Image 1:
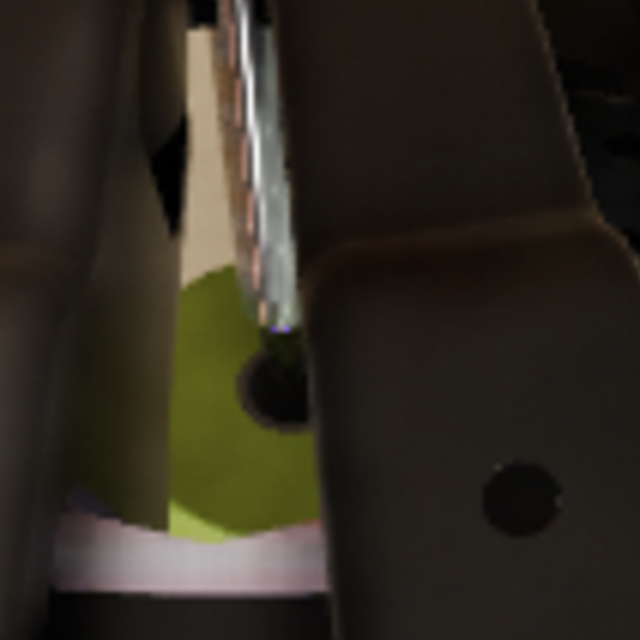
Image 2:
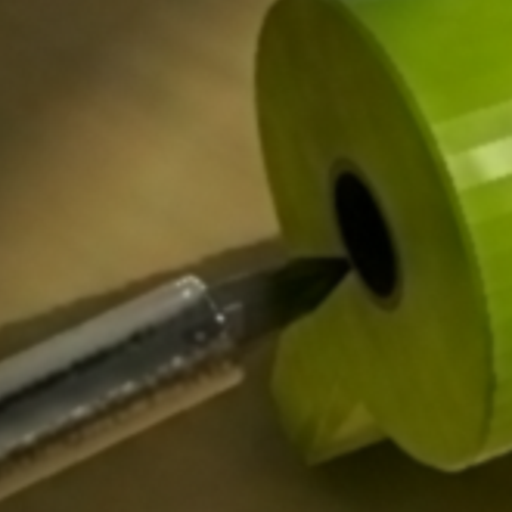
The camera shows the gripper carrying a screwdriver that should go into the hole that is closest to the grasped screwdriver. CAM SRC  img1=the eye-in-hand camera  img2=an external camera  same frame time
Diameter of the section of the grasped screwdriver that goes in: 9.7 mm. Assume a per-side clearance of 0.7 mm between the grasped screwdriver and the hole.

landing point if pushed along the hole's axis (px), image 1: [290, 370]

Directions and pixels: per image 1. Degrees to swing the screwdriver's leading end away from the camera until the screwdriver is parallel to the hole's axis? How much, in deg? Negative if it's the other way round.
8

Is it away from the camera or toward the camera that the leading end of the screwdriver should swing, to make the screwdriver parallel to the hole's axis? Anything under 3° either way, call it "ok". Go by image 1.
away
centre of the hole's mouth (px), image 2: [365, 234]
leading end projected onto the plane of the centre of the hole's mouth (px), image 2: [367, 257]
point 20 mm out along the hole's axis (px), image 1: [289, 300]
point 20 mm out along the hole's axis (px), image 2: [140, 309]

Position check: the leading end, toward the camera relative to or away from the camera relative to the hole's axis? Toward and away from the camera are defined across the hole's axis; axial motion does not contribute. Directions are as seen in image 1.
away
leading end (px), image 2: [349, 263]
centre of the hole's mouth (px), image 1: [293, 385]
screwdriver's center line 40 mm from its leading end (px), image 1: [267, 118]
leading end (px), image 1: [289, 364]

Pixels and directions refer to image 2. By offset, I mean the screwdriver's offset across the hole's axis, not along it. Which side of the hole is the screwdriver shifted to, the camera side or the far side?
The far side, 1.2 mm.

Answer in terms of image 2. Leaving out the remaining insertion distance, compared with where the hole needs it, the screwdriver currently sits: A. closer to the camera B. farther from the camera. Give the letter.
B
